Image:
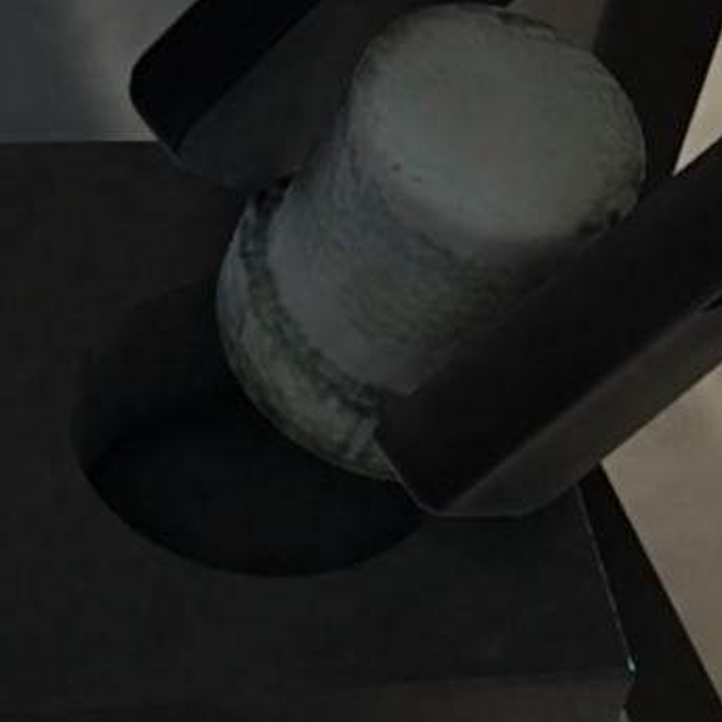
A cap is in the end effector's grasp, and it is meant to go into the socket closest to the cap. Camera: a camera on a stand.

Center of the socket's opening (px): [265, 417]
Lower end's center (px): [385, 330]
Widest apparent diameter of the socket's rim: 391 px
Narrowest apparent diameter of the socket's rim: 296 px
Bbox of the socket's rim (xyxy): [68, 276, 457, 576]
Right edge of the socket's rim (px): [457, 453]
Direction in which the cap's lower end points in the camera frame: [-0.30, 0.52, 0.80]
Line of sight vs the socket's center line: 41 degrees
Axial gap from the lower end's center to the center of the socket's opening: 5.1 mm
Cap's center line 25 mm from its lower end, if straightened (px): [443, 63]
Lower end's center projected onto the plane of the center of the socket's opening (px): [375, 377]
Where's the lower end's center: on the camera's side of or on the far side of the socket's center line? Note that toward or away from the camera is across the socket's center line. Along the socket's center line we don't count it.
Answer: Far side
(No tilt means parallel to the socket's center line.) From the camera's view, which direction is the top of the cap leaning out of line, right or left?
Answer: Right
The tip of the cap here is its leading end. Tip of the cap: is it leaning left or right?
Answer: Left.
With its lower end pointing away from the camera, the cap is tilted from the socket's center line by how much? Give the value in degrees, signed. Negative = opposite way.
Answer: 7
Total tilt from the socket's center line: 12 degrees
